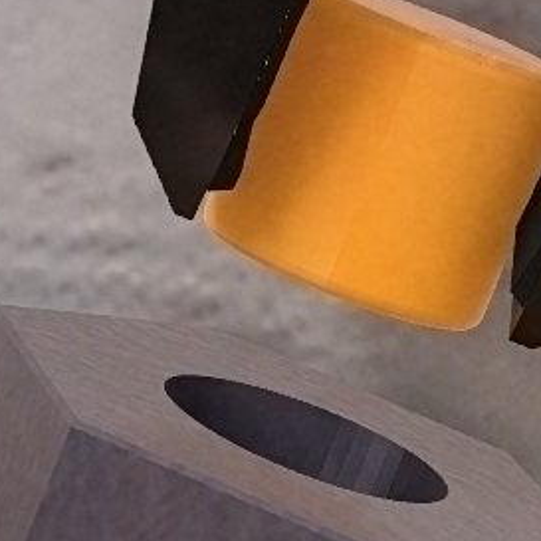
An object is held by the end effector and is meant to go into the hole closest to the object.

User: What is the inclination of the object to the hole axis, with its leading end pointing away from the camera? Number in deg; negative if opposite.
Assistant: -2.8
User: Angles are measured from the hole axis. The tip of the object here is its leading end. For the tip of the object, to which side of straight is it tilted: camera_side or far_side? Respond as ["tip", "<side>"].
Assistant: ["tip", "camera_side"]
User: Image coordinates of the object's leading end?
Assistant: (338, 276)
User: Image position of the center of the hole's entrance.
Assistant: (307, 437)
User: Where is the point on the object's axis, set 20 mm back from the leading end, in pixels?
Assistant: (418, 75)
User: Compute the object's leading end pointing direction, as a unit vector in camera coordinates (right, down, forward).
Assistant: [-0.37, 0.92, 0.08]
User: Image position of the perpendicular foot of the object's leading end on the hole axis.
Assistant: (367, 288)
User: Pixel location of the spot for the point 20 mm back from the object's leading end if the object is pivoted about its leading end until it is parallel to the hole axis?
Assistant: (419, 77)
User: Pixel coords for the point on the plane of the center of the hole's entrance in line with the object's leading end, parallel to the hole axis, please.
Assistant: (278, 426)
